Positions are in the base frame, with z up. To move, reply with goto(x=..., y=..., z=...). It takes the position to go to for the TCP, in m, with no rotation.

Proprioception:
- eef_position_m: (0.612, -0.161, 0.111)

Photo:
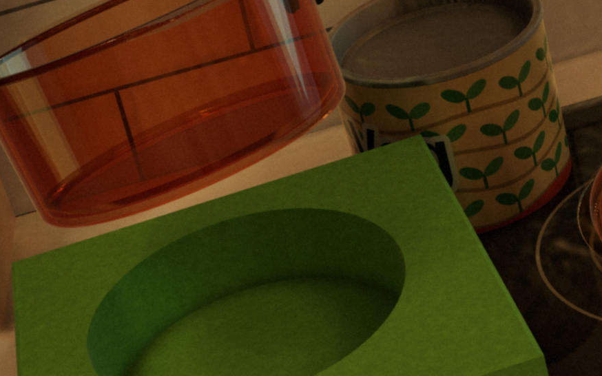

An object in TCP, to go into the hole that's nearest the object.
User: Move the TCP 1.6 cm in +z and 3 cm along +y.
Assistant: goto(x=0.612, y=-0.131, z=0.127)
